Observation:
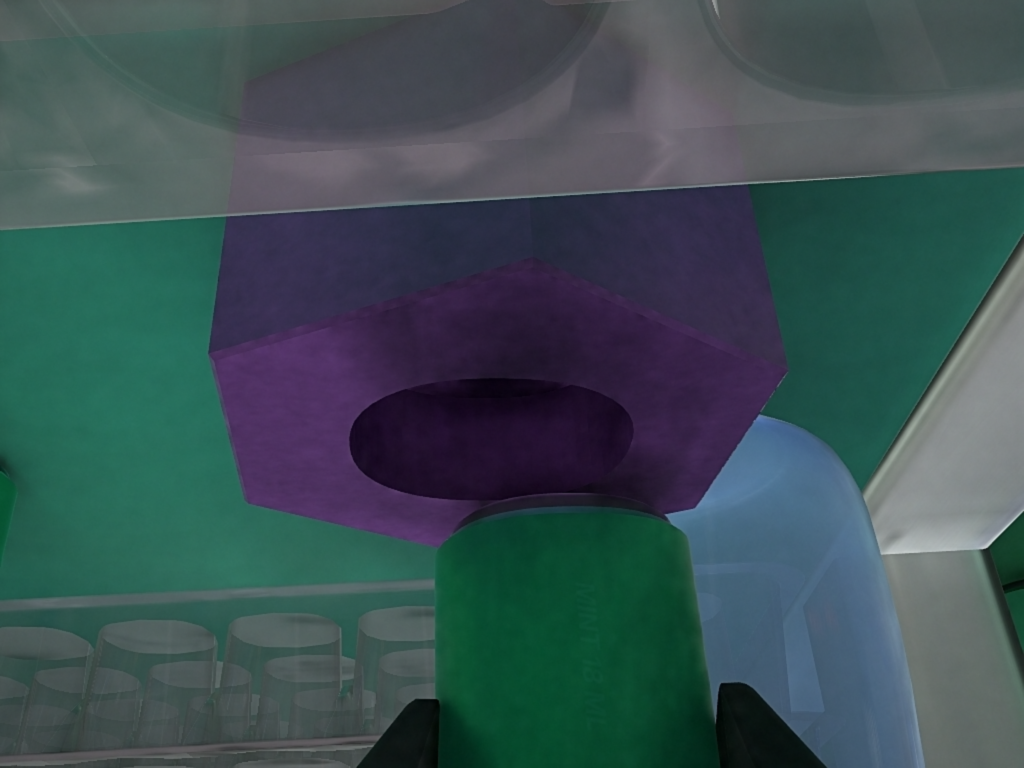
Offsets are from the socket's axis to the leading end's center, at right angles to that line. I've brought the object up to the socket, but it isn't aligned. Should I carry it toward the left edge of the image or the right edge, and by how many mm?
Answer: The left edge, 7.3 mm

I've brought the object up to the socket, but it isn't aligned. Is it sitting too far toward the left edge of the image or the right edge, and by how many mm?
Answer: The right edge, 7.3 mm

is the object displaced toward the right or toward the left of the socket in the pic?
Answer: toward the right

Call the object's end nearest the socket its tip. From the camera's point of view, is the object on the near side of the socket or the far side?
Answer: The far side.
